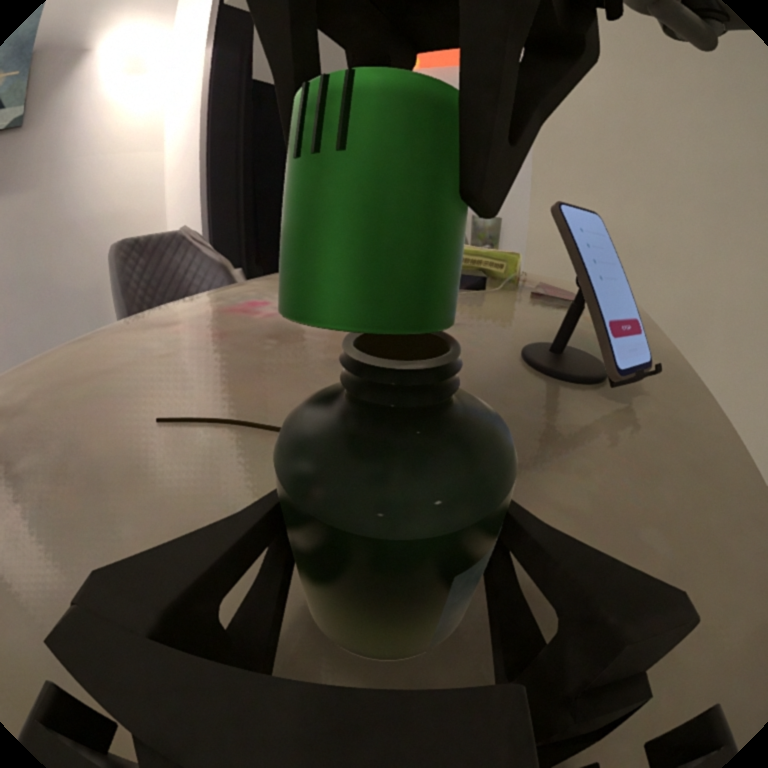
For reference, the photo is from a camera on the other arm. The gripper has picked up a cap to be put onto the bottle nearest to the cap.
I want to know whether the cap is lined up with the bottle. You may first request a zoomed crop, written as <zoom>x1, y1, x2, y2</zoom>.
<zoom>160, 0, 560, 400</zoom>
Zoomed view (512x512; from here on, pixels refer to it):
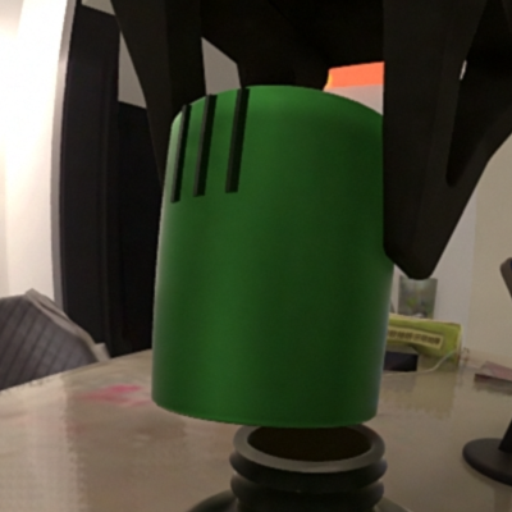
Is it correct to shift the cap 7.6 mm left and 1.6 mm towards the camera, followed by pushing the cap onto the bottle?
No. That move goes the wrong way. Swing the cap's top 3.4° left and 5.8° towards the camera, pivoting on its leading end. Shift the cap 7.6 mm right and 1.6 mm towards the camera. Then slide it straight on.
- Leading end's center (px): [264, 401]
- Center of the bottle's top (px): [309, 434]
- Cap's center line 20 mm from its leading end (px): [274, 279]
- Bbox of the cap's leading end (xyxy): [151, 384, 376, 429]
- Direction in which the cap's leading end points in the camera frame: [-0.09, 0.93, 0.37]
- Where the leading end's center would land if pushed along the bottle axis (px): [264, 430]
